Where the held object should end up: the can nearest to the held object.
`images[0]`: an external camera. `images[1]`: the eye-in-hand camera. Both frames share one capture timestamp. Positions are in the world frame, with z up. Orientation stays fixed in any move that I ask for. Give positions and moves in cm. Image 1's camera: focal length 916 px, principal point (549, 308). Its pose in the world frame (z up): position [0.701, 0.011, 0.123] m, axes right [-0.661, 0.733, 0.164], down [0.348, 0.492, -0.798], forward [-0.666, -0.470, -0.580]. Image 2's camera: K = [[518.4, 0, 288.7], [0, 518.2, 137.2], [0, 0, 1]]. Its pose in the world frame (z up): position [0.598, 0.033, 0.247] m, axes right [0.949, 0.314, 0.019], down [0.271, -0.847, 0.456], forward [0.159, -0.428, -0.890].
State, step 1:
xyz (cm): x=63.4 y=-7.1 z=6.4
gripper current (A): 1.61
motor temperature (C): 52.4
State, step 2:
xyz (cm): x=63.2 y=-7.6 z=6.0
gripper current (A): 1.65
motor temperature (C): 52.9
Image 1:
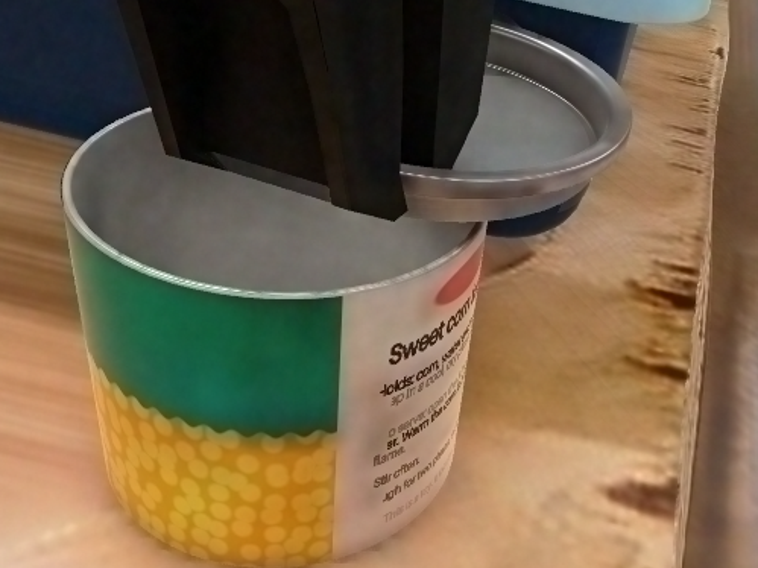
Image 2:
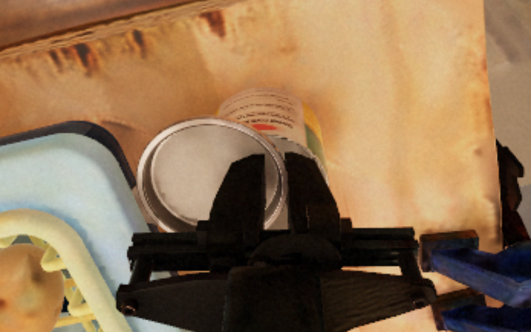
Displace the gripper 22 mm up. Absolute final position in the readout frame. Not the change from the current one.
x=63.2 y=-7.6 z=8.2

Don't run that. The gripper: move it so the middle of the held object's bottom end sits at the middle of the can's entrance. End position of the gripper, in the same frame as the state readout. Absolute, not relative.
x=65.5 y=-8.2 z=5.5
